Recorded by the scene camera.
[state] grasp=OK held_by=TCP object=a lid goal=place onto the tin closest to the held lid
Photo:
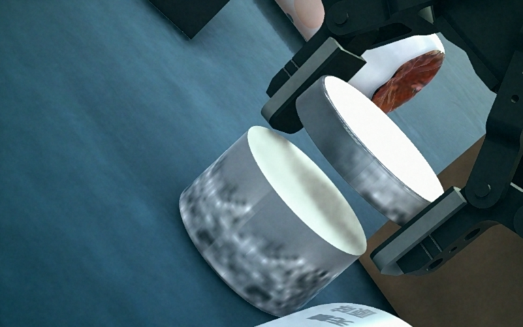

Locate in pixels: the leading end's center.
(359, 162)
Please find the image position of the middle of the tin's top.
(308, 189)
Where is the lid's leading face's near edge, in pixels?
(342, 178)
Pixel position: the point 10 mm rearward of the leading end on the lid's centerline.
(380, 143)
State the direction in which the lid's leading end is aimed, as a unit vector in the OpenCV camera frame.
[-0.69, 0.66, 0.29]
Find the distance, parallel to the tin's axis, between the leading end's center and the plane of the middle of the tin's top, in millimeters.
19 mm
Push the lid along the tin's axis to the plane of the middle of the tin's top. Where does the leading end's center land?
(319, 199)
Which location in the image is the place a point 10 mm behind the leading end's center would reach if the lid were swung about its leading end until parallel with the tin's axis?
(380, 143)
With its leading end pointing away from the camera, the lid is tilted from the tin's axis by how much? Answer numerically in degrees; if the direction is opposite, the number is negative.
0
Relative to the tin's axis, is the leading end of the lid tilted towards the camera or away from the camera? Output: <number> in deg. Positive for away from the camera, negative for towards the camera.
0
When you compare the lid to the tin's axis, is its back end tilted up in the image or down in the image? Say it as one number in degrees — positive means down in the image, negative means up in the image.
-1
